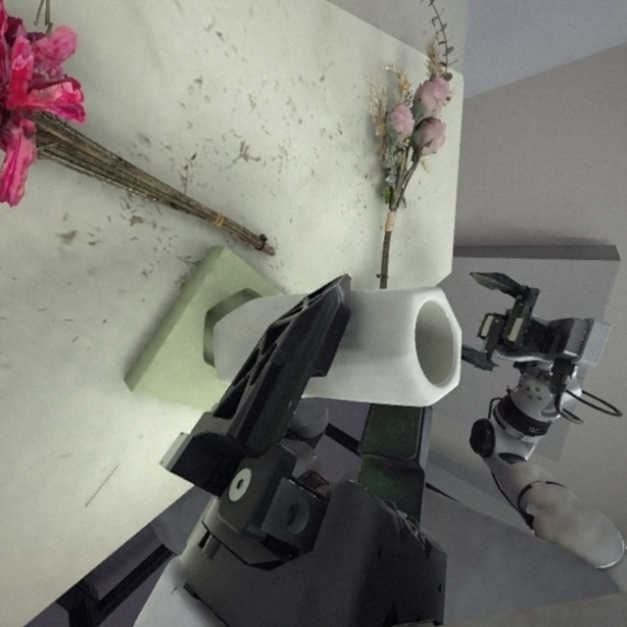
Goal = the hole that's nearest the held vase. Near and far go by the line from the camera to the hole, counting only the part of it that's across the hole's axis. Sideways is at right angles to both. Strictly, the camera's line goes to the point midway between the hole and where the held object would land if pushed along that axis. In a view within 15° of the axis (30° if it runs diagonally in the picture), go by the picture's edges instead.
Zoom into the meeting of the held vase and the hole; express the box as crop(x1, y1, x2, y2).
crop(70, 170, 420, 520)
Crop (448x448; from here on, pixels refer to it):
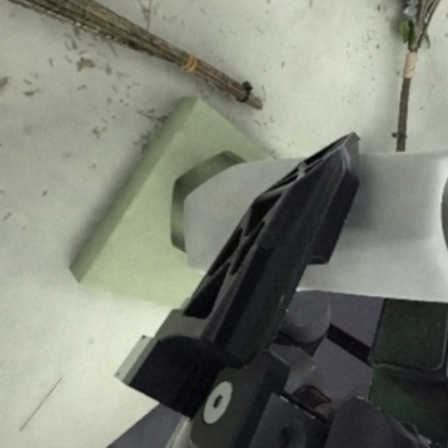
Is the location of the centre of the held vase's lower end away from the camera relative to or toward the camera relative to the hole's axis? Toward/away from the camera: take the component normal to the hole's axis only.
away
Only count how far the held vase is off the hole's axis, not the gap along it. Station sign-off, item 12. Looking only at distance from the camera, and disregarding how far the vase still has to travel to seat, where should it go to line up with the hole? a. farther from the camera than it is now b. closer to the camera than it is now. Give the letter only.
b
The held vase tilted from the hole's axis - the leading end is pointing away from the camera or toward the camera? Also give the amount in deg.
away, 14°
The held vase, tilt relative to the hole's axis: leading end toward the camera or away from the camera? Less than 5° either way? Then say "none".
away
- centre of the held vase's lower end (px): (239, 226)
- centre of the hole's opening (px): (223, 208)
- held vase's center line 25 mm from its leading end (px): (260, 225)
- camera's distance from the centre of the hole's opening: 22.4 cm
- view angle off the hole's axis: 35°
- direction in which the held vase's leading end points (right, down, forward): [-0.62, 0.11, 0.77]
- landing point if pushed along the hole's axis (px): (222, 218)
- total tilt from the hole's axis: 18°
